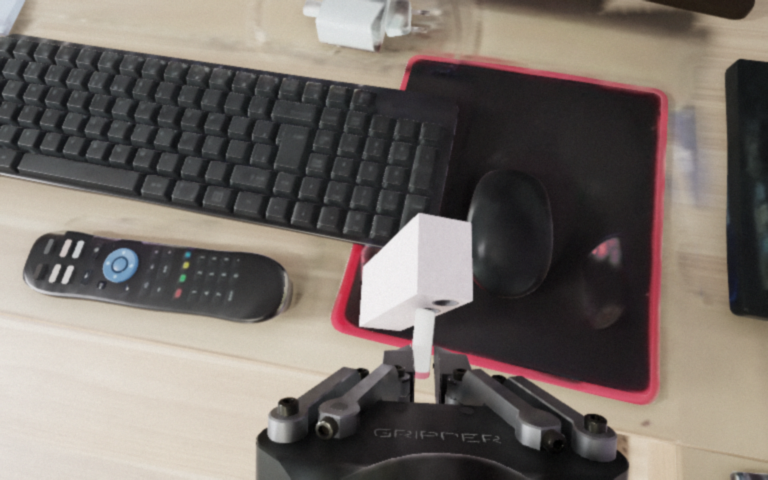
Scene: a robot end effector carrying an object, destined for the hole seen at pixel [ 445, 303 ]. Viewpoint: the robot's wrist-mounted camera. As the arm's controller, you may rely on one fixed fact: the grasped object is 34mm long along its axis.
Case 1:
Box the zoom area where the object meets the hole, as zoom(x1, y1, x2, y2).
zoom(370, 280, 470, 380)
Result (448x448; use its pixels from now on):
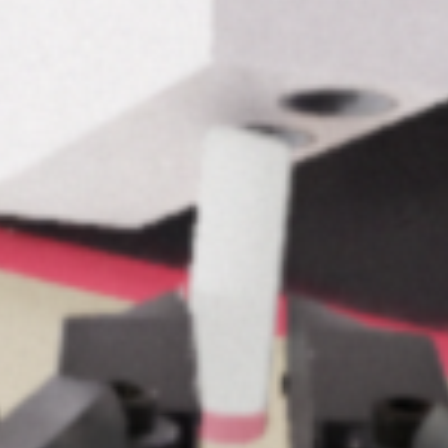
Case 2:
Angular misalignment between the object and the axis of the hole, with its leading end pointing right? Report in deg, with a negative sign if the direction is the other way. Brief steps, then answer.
Leading end at [250, 130]
30 mm back along its center line: [222, 401]
If it were straight, that would be at [245, 406]
The difference has a component of 25.6 px left
At about 9.19 px/mm, that's 25.6 / 9.19 = 2.8 mm
Its rear end leans asin(2.8 / 30) = 5° that way, so its leading end points right
Answer: +5
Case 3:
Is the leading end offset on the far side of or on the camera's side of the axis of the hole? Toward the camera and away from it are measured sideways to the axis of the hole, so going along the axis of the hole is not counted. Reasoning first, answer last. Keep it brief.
Leading end at [250, 130], hole at [337, 103]
Gap along the axis ≈ 1.9 mm
Pushed straight in, it lands at [250, 114]
Its miss has a component of 13.1 px away from the camera
Scale that way ≈ 2.07 px/mm
Offset = 13.1 / 2.07 = 6.3 mm
Answer: Far side
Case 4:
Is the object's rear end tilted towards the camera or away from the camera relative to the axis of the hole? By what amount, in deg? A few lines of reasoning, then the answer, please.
If it were straight, the object would be seen about 77° from end-on
It's seen about 92° from end-on
Its rear end leans 92 - 77 = 15° away from the camera, so its leading end points towards the camera
Answer: 15 degrees away
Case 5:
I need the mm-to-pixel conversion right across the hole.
9.2
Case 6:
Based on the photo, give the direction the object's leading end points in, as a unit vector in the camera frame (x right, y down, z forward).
[0.11, -0.99, 0.10]
